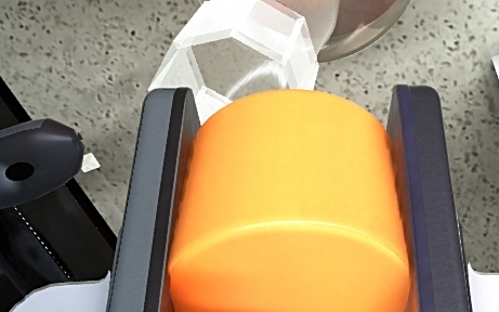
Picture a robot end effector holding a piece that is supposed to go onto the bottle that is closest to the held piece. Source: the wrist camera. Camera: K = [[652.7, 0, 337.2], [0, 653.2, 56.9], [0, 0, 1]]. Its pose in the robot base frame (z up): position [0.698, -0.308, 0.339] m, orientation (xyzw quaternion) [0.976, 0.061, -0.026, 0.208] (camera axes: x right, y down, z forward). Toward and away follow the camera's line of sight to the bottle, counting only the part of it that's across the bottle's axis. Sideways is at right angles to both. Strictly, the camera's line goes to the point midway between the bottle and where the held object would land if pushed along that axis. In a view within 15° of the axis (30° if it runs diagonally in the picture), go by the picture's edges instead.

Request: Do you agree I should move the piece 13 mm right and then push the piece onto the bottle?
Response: Not yet. That move goes the wrong way. Swing the piece's back end 11.7° left and 13.8° towards the camera, pivoting on its leading end. Shift the piece 13 mm left. Then slide it straight on.
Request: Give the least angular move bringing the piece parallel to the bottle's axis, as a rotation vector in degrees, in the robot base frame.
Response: [-16, -8, 0]
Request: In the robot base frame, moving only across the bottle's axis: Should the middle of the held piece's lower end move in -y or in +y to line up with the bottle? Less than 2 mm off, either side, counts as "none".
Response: +y
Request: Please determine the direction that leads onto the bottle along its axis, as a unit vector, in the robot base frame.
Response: [0.00, 0.00, -1.00]
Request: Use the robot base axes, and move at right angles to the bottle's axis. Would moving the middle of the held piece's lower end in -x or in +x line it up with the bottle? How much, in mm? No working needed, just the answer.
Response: 12 mm -x
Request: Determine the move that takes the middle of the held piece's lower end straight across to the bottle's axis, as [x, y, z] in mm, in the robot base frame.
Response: [-12.1, 3.9, 0.0]
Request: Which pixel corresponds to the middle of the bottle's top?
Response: [227, 102]
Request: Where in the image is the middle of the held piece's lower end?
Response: [293, 159]
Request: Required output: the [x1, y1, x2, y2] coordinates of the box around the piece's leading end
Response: [190, 85, 394, 219]
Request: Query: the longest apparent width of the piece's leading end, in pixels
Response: 204
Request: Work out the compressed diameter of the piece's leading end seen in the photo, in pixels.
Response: 134
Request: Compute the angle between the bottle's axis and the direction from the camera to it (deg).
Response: 30.9
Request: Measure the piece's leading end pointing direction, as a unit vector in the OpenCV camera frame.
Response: [-0.04, -0.65, 0.76]
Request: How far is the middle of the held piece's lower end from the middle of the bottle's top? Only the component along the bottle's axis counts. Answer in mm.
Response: 8 mm
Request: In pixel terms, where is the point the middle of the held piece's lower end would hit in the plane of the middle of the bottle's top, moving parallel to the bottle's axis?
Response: [299, 133]
